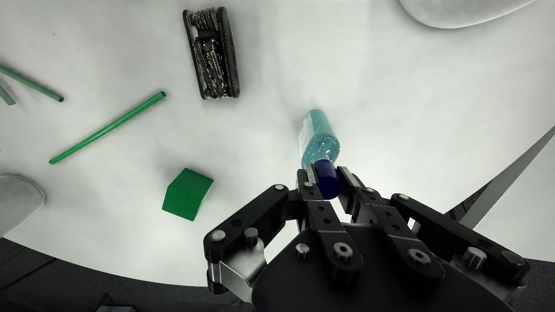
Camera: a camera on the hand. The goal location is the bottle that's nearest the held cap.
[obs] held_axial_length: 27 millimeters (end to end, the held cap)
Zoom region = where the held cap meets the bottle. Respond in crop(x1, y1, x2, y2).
crop(300, 100, 400, 200)
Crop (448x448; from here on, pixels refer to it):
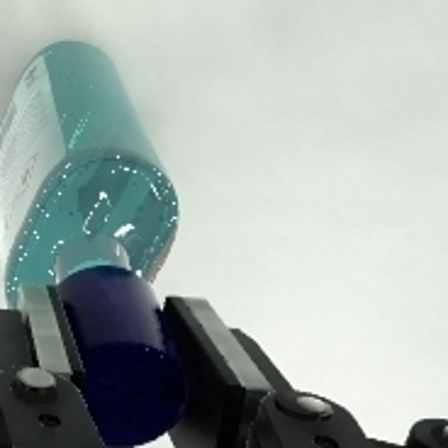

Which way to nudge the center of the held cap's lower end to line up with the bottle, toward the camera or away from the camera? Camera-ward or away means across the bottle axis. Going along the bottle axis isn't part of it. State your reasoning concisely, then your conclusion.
Leading end at [101, 313], bottle at [90, 266]
Gap along the axis ≈ 15.1 mm
Pushed straight on, it lands at [92, 274]
Its miss has a component of 8.3 px away from the camera
Scale that way ≈ 4.07 px/mm
Offset = 8.3 / 4.07 = 2.0 mm
=> toward
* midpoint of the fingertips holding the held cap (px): [99, 338]
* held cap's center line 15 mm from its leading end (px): [111, 358]
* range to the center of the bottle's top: 18.9 cm
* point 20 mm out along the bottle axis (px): [102, 318]
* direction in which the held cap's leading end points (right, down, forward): [0.08, -0.49, 0.87]
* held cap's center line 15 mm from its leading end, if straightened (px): [111, 358]
